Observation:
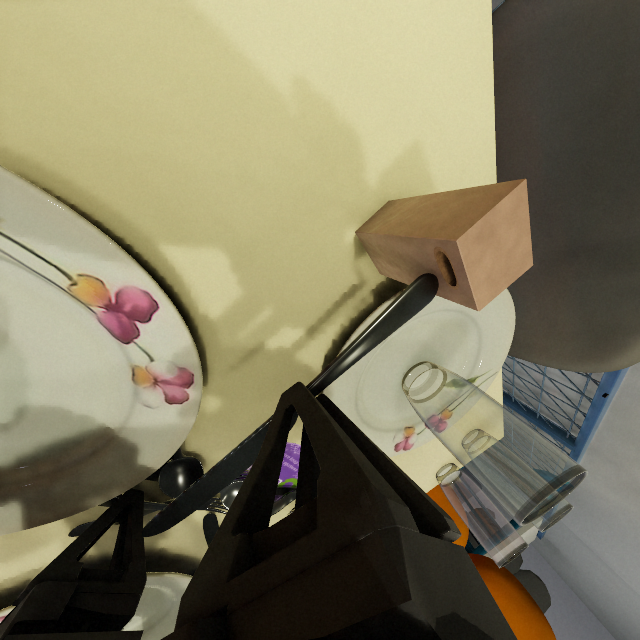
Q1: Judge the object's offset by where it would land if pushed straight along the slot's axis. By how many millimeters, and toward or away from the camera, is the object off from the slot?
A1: 12.9 mm away from the camera.
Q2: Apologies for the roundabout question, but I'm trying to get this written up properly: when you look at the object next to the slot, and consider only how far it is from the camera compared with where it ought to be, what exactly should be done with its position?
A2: Move it closer to the camera
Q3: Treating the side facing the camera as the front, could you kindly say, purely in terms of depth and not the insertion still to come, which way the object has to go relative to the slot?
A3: Toward the front
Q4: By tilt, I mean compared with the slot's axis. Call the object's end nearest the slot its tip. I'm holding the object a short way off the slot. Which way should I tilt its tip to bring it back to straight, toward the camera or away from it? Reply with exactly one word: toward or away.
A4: toward
